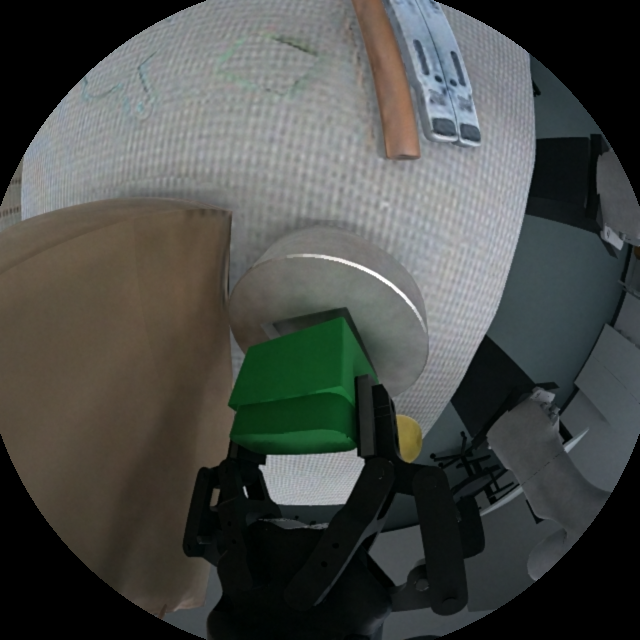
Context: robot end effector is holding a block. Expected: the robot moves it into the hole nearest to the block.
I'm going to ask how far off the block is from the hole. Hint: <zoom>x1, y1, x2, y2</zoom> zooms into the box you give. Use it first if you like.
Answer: <zoom>220, 230, 460, 470</zoom>
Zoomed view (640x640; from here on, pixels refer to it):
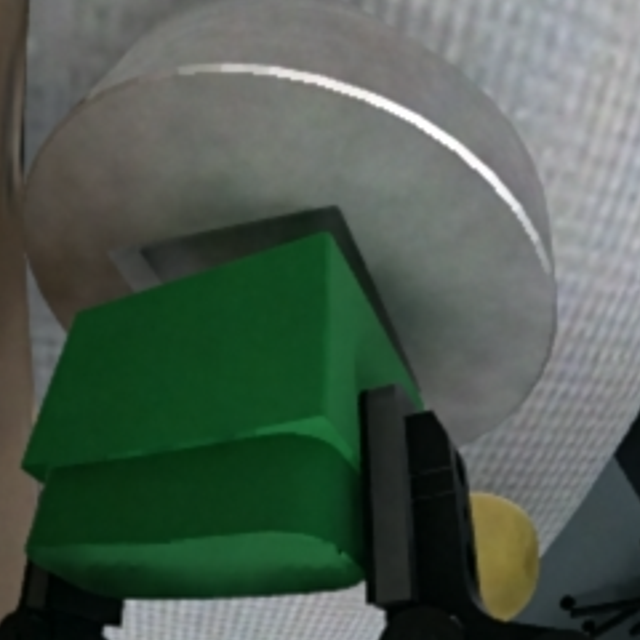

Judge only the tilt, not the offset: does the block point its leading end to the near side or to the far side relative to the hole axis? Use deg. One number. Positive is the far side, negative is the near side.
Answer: +4

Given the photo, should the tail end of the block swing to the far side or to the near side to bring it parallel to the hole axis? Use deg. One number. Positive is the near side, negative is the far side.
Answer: -4

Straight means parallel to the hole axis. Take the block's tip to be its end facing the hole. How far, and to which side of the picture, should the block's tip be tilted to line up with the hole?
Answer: 10° to the right

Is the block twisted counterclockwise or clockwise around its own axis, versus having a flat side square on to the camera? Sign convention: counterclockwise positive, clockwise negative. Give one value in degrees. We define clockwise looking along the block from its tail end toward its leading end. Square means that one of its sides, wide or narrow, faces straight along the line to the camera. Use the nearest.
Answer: +32

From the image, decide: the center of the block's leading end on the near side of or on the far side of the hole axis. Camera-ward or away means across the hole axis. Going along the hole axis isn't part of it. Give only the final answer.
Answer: near side

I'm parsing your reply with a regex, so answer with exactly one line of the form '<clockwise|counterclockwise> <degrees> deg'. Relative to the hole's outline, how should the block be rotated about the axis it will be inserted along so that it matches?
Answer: clockwise 2 deg

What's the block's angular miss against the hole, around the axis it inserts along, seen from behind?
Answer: 2 degrees counterclockwise

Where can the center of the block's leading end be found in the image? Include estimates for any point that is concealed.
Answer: (257, 365)

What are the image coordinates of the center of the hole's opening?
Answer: (266, 326)

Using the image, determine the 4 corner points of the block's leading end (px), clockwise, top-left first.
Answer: (73, 313), (328, 230), (425, 406), (212, 450)

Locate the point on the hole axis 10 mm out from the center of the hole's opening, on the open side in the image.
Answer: (255, 356)

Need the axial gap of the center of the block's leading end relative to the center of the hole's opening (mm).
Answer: 14.6

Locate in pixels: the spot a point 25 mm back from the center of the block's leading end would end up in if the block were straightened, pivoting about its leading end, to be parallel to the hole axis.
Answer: (224, 456)

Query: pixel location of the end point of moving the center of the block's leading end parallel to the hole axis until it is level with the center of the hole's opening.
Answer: (274, 319)

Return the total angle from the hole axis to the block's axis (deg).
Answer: 11
